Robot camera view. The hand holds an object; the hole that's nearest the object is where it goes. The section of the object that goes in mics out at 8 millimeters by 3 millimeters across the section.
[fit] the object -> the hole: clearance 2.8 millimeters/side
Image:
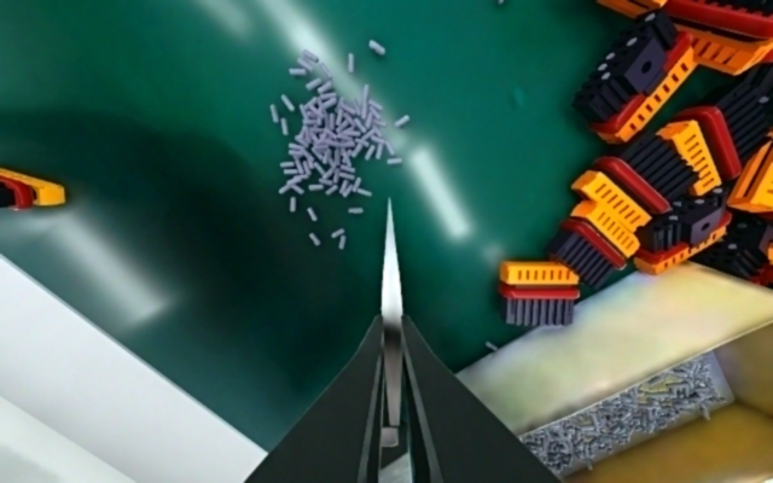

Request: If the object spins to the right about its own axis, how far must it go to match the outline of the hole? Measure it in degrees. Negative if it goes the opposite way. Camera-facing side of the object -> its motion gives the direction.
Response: -1
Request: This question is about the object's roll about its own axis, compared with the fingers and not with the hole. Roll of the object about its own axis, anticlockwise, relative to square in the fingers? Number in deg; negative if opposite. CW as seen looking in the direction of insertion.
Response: -1
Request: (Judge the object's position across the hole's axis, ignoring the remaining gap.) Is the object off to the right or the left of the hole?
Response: It's off to the right.
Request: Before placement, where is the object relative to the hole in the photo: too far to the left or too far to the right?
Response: It's too far to the right.
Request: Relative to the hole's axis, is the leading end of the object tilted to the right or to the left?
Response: Left
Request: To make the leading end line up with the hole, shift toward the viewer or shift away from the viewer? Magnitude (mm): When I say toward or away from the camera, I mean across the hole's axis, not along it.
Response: 2.9 mm toward
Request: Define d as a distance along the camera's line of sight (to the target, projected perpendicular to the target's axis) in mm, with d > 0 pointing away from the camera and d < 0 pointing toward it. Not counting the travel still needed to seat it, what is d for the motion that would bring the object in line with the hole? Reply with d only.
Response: -2.9
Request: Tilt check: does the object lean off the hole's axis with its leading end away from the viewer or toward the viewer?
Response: Away
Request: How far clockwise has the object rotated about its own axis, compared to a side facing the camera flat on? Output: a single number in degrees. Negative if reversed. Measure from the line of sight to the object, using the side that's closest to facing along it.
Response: 0
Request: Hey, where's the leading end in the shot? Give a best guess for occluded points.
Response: [394, 424]
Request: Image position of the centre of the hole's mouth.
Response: [383, 436]
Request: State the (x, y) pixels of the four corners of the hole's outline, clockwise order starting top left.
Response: [371, 428], [396, 427], [396, 445], [370, 445]
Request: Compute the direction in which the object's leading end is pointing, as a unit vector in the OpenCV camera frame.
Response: [0.03, 0.95, 0.31]
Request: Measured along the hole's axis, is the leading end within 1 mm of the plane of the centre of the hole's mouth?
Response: No
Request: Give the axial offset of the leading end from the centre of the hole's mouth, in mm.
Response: 3.3
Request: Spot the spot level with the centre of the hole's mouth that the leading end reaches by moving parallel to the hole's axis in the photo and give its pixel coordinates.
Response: [395, 428]
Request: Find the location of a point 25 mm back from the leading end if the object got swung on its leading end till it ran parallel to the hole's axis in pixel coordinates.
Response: [390, 387]
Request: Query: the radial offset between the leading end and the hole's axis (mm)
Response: 7.3
